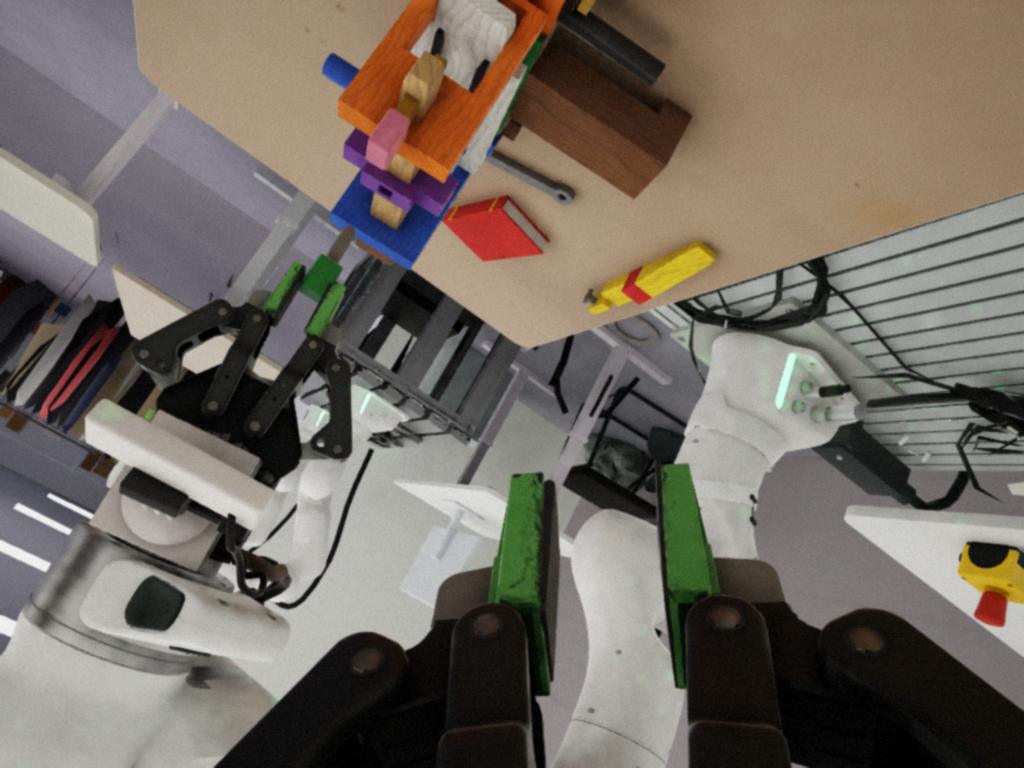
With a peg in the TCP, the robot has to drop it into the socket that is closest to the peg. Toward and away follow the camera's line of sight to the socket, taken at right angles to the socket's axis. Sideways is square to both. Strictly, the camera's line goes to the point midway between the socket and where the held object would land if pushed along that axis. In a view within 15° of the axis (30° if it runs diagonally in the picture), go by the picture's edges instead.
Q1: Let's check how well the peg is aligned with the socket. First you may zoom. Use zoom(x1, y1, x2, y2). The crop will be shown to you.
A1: zoom(330, 170, 440, 280)
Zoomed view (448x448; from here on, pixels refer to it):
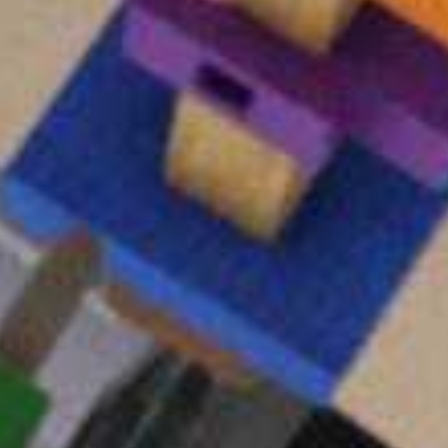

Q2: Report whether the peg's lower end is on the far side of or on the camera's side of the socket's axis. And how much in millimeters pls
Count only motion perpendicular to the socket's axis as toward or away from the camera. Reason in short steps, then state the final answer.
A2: Leading end at [86, 236], socket at [225, 89]
Gap along the axis ≈ 32.4 mm
Pushed straight in, it lands at [193, 79]
Its miss has a component of 10.7 px away from the camera
Scale that way ≈ 2.72 px/mm
Offset = 10.7 / 2.72 = 3.9 mm
Answer: far side, 3.9 mm

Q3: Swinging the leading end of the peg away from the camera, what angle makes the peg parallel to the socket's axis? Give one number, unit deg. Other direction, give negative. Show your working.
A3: If it were straight, the peg would be seen about 68° from end-on
It's seen about 65° from end-on
Its back end leans 68 - 65 = 3° towards the camera, so its leading end points away from the camera
Answer: -3

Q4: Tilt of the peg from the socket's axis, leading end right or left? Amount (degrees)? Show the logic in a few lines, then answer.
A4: Leading end at [86, 236]
20 mm back along its center line: [24, 338]
If it were straight, that would be at [17, 337]
The difference has a component of 6.0 px right
At about 6.84 px/mm, that's 6.0 / 6.84 = 0.9 mm
Its back end leans asin(0.9 / 20) = 3° that way, so its leading end points left
Answer: left, 3°

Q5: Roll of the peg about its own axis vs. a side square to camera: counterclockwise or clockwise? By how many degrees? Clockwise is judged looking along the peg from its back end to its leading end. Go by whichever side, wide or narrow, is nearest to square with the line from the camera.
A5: Unclear from this view: somewhere between 16° clockwise and 20° counterclockwise. I'd look again from closer, or from another side.

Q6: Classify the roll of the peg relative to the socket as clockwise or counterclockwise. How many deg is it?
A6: Unclear from this view: somewhere between 26° clockwise and 9° counterclockwise. A closer look or another angle would help.
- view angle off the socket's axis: 65°
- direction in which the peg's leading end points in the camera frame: [0.39, -0.85, 0.35]
